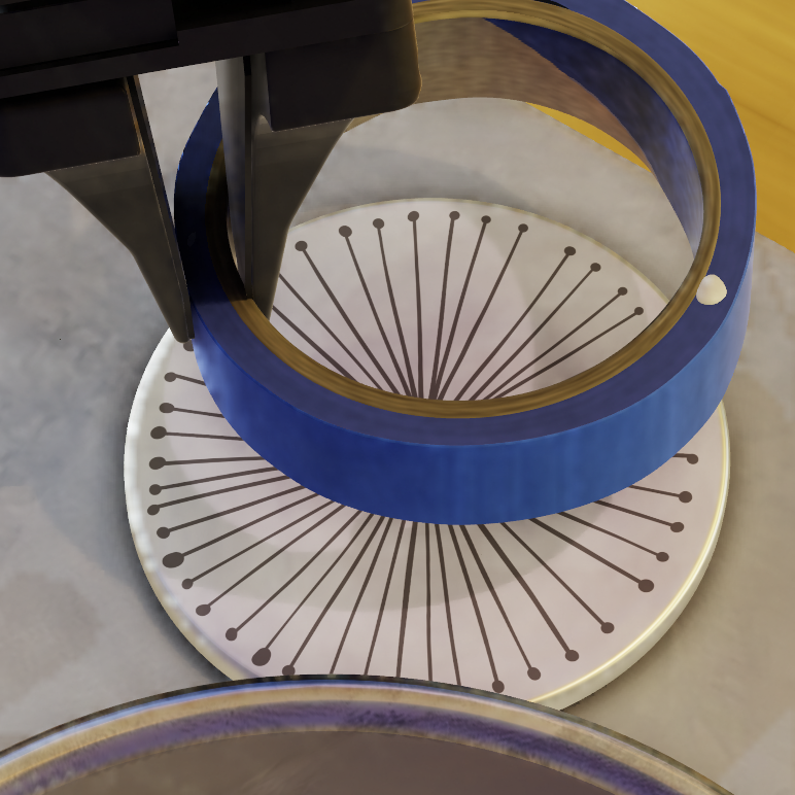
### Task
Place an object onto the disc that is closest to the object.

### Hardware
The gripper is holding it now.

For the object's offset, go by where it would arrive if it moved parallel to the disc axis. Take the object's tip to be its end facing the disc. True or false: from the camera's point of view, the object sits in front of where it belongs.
False
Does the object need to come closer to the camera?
Yes.
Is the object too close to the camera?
No.
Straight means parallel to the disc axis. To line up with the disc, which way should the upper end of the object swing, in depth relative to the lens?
Toward the lens
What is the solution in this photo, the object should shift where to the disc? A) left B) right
A
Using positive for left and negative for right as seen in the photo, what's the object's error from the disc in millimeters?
-8.6 mm
